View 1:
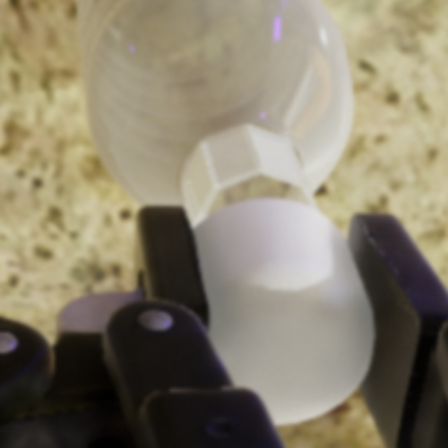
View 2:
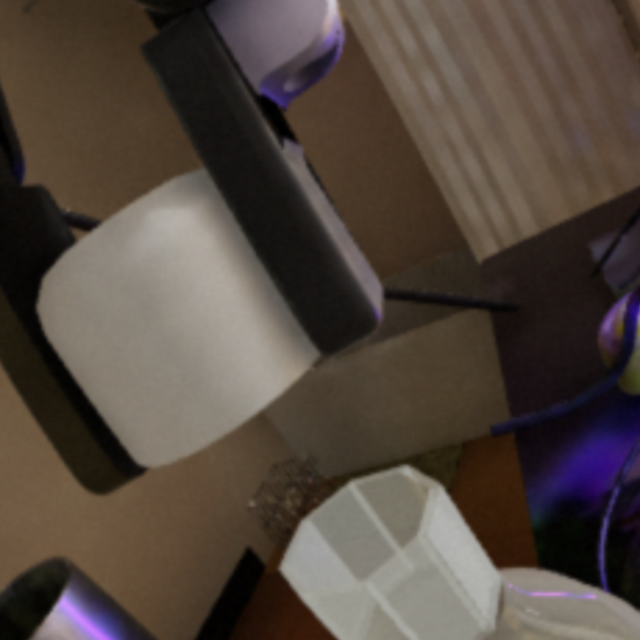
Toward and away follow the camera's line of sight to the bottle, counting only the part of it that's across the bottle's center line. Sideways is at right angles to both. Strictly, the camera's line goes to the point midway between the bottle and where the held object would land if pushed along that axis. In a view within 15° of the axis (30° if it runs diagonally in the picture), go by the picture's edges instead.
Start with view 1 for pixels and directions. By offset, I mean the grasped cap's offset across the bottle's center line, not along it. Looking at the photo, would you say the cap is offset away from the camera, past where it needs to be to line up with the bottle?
No
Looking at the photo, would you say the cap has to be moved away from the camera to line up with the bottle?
Yes
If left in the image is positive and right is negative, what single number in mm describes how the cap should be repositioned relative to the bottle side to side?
-2.1 mm
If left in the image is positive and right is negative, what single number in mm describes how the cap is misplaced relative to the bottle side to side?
+2.1 mm
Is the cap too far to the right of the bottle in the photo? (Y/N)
N
